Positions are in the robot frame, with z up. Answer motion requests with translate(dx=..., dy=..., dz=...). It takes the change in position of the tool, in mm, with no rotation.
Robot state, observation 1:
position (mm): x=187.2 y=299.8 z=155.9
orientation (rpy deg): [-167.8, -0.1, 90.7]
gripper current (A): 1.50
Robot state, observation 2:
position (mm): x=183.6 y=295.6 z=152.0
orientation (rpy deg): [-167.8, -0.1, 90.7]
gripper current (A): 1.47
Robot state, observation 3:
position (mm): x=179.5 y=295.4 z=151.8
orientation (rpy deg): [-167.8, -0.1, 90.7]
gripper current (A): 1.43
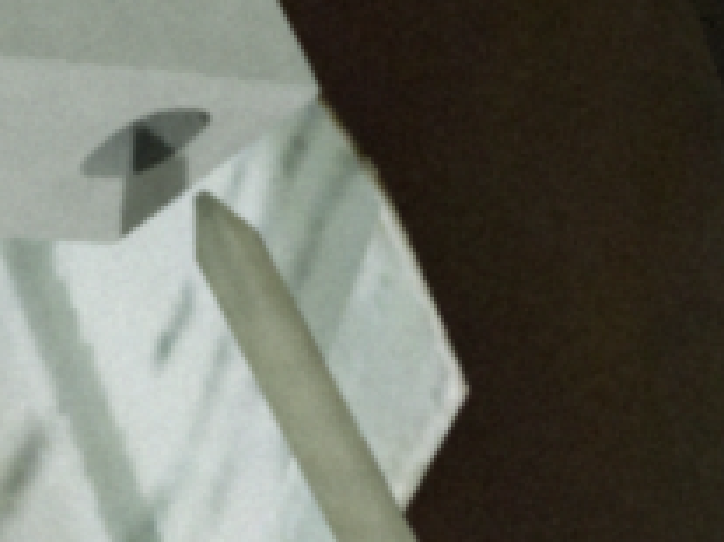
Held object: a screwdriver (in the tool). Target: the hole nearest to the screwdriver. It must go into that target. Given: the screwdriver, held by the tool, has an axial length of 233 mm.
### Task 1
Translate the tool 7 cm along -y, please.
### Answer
translate(dx=0.0, dy=-70.0, dz=0.0)

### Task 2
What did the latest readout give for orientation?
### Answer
[-167.8, -0.1, 90.7]
